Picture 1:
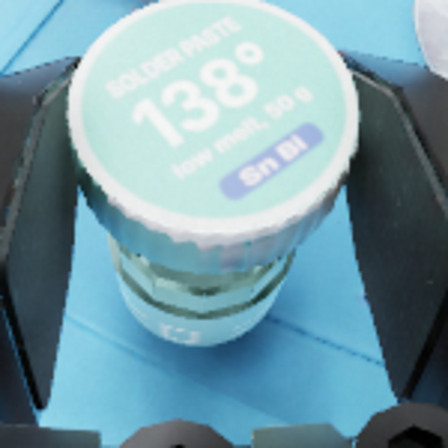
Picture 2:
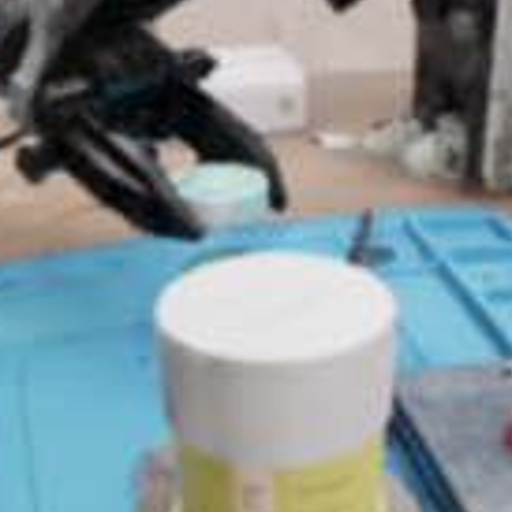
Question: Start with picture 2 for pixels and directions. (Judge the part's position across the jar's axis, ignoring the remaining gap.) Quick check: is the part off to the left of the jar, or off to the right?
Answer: It's off to the left.
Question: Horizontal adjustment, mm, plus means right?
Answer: 1.5 mm
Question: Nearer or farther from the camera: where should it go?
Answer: nearer
